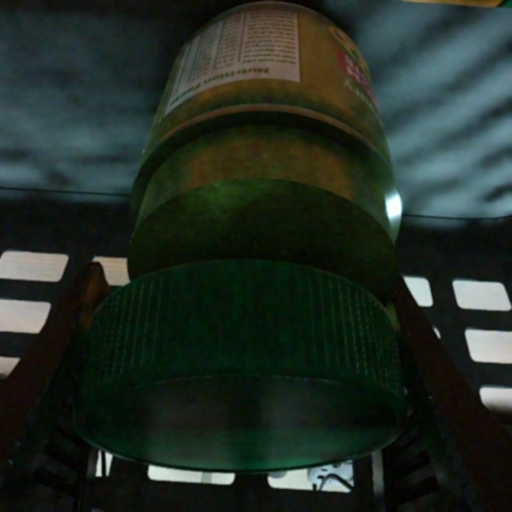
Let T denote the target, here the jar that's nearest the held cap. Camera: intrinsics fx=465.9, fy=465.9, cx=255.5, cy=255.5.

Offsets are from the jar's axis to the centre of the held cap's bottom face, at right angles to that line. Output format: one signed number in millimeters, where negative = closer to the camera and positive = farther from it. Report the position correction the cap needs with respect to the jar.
-12

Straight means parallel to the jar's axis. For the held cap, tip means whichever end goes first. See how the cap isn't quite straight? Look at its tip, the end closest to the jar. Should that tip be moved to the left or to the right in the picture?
Right

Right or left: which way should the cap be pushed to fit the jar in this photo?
It should be pushed to the right.

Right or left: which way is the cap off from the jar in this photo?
It's off to the left.

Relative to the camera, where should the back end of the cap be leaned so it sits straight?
Toward the camera

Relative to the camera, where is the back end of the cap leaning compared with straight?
Away from the camera

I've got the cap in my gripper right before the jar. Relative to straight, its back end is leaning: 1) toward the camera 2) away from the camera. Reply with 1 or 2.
2
